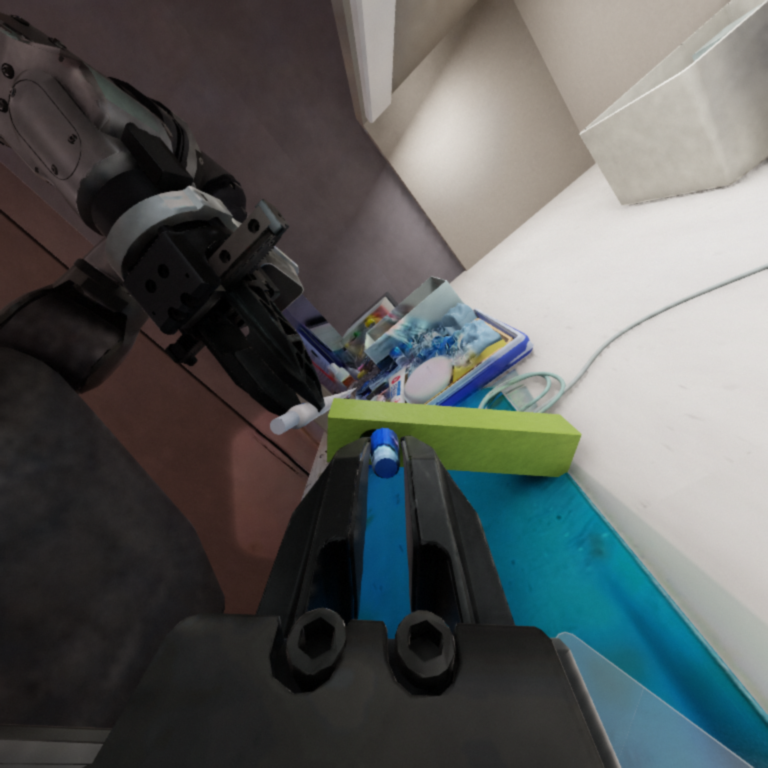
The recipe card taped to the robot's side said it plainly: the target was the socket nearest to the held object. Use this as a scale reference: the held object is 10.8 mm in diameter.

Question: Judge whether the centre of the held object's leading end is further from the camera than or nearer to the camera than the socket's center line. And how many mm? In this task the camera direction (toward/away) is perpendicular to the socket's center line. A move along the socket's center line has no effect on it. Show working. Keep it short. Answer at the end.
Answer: Leading end at (383, 440), socket at (374, 442)
Gap along the axis ≈ 5.4 mm
Pushed straight in, it lands at (383, 432)
Its miss has a component of 9.9 px nearer to the camera
Scale that way ≈ 2.16 px/mm
Offset = 9.9 / 2.16 = 4.6 mm
=> 4.6 mm nearer
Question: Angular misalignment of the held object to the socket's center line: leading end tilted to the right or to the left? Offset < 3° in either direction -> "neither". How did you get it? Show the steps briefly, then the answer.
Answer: Leading end at (383, 440)
10 mm back along its center line: (385, 453)
If it were straight, that would be at (384, 455)
The difference has a component of 0.9 px to the right
At about 2.85 px/mm, that's 0.9 / 2.85 = 0.3 mm
Its rear end leans asin(0.3 / 10) = 2° that way, so its leading end points to the left
=> neither
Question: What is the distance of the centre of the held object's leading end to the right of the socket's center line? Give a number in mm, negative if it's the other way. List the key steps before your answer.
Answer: Leading end at (383, 440), socket at (374, 442)
Gap along the axis ≈ 5.4 mm
Pushed straight in, it lands at (383, 432)
Its miss has a component of 9.6 px to the right
Scale that way ≈ 2.51 px/mm
Offset = 9.6 / 2.51 = 3.8 mm
=> 3.8
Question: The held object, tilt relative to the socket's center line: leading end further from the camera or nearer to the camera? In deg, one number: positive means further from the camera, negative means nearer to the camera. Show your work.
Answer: If it were straight, the held object would be seen about 32° from end-on
It's seen about 27° from end-on
Its rear end leans 32 - 27 = 5° nearer to the camera, so its leading end points further from the camera
=> 5
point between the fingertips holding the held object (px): (386, 441)
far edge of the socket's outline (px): (374, 455)
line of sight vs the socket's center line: 33°
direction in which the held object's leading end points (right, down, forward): [-0.04, -0.29, 0.96]
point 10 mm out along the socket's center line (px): (373, 457)
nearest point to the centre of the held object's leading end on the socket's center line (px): (373, 450)
